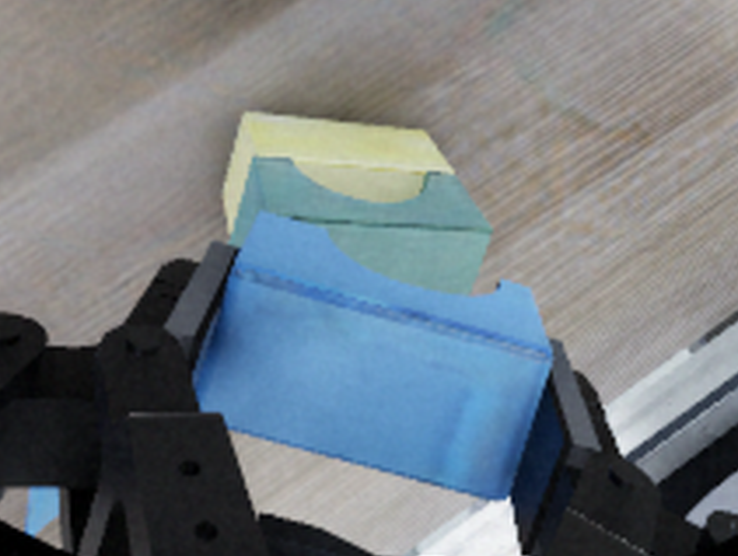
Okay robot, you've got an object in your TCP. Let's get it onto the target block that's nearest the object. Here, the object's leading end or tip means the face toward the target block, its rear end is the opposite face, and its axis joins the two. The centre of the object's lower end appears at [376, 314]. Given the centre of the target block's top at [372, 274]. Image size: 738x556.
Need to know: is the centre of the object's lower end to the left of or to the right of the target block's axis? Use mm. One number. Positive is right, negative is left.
-2.7
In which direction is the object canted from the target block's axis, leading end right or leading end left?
right
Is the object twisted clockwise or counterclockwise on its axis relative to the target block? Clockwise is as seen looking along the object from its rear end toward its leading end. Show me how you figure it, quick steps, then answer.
Across its leading end, its midline runs from [239, 275] to [509, 351]
Matched to the target block, that would run from [236, 284] to [512, 342]
So it's rolled about 4° clockwise
Answer: clockwise
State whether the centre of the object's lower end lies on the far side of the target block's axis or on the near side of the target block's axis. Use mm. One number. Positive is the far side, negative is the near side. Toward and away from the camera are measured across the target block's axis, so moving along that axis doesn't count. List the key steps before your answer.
Leading end at [376, 314], target block at [372, 274]
Gap along the axis ≈ 26.8 mm
Pushed straight on, it lands at [347, 241]
Its miss has a component of 40.2 px to the near side
Scale that way ≈ 3.19 px/mm
Offset = 40.2 / 3.19 = 12.6 mm
Answer: -12.6
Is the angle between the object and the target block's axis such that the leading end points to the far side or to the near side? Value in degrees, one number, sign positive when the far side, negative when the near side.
20
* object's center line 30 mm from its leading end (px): [374, 388]
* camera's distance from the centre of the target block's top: 21.5 cm
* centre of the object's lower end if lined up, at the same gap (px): [403, 348]
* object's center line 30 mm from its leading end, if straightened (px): [419, 422]
